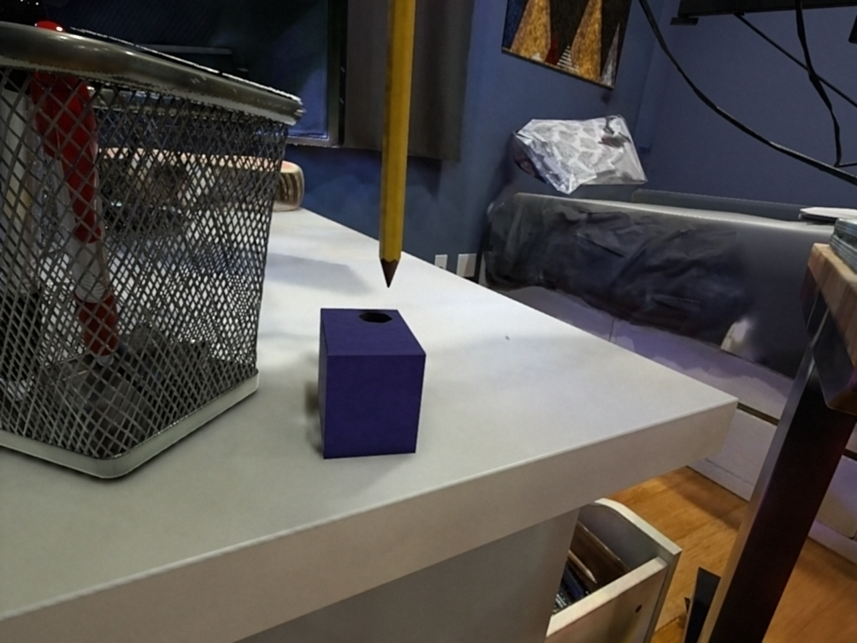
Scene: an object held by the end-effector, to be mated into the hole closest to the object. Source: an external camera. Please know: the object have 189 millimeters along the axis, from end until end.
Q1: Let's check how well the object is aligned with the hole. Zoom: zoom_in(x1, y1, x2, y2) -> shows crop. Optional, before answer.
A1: zoom_in(320, 220, 460, 360)
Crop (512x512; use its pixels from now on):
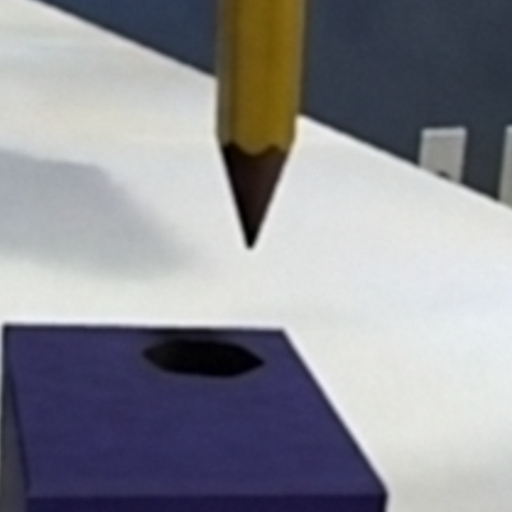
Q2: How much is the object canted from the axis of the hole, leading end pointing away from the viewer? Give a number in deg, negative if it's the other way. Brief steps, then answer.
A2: If it were straight, the object would be seen about 76° from end-on
It's seen about 74° from end-on
Its back end leans 76 - 74 = 2° toward the viewer, so its leading end points away from the viewer
So: 2
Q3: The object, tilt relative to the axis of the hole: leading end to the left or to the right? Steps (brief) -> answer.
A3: Leading end at (250, 249)
20 mm back along its center line: (259, 53)
If it were straight, that would be at (265, 53)
The difference has a component of 5.7 px to the left
At about 10.19 px/mm, that's 5.7 / 10.19 = 0.6 mm
Its back end leans asin(0.6 / 20) = 2° that way, so its leading end points to the right
So: right
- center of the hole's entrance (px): (203, 357)
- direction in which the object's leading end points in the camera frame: [-0.08, 0.94, 0.34]
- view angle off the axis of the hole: 72 degrees
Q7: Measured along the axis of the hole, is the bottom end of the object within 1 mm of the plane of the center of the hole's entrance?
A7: no
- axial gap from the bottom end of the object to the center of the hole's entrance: 12.1 mm
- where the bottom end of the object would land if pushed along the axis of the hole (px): (241, 361)
